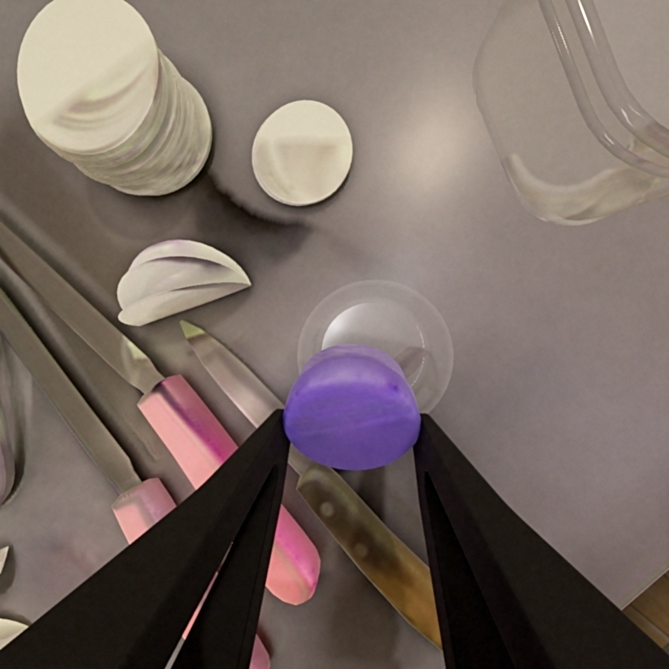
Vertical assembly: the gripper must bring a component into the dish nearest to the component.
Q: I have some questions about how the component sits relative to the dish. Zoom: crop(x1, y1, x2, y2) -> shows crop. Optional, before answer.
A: crop(240, 210, 600, 570)
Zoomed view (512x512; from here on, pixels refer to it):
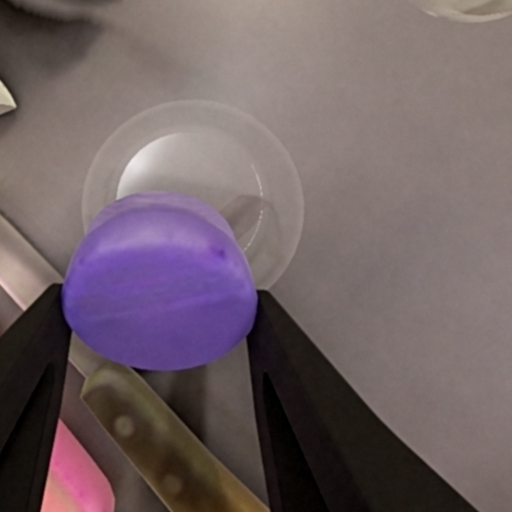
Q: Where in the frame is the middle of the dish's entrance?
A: (190, 210)
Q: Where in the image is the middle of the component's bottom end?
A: (158, 253)
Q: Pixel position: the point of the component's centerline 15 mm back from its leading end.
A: (157, 301)
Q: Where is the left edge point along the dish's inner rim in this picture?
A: (87, 209)
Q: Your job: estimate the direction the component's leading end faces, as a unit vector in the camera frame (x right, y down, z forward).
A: [0.08, -0.51, 0.86]
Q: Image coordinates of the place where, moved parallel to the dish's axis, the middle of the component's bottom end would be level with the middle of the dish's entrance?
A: (159, 243)
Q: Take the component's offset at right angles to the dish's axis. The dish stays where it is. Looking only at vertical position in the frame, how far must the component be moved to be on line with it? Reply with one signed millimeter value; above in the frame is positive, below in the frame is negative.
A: +9.1 mm
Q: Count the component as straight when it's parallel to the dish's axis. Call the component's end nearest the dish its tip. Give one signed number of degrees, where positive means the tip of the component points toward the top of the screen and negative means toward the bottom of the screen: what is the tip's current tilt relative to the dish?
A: 27
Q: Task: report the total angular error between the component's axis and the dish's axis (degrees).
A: 27 deg
